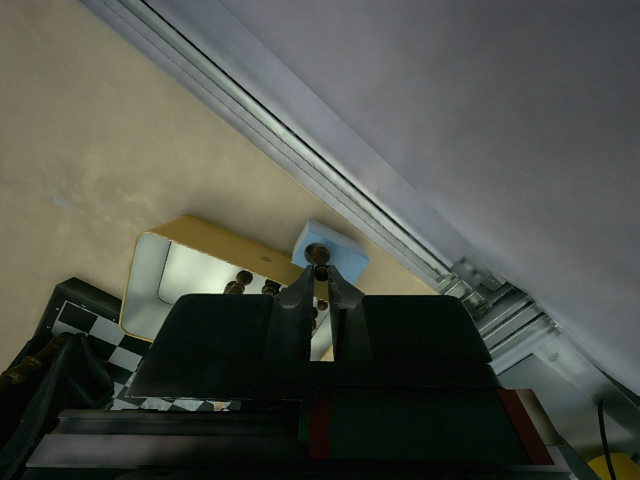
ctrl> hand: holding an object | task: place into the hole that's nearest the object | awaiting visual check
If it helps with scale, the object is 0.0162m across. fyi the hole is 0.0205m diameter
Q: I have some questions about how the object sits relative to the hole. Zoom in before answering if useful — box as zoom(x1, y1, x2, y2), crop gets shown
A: zoom(280, 200, 380, 300)
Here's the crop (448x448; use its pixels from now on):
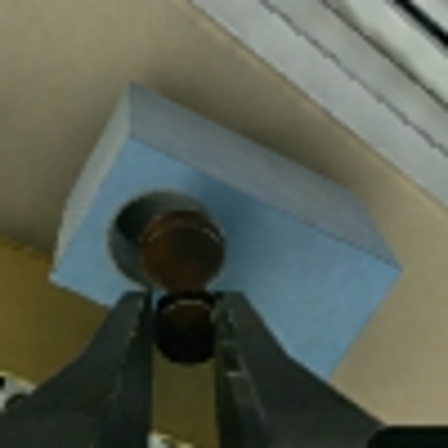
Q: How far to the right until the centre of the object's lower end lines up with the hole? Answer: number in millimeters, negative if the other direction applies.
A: -4.1
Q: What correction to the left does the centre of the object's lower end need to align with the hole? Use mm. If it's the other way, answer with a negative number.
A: 4.1
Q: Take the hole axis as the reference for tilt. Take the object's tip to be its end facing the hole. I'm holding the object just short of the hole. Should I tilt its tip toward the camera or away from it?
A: Away from the camera.
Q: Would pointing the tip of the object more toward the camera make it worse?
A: Yes
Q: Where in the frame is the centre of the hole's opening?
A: [161, 241]
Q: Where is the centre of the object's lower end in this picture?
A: [182, 237]
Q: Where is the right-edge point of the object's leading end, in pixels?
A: [223, 235]
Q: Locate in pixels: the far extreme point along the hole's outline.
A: [164, 288]
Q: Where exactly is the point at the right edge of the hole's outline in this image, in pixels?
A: [214, 237]
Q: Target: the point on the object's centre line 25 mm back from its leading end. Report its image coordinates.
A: [189, 340]
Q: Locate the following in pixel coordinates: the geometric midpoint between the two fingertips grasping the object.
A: [188, 276]
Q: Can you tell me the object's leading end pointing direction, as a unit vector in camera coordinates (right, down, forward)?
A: [-0.05, -0.63, 0.77]
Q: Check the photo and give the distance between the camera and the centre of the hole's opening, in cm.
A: 16.6 cm
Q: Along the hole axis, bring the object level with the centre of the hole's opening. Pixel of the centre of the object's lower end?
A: [181, 230]
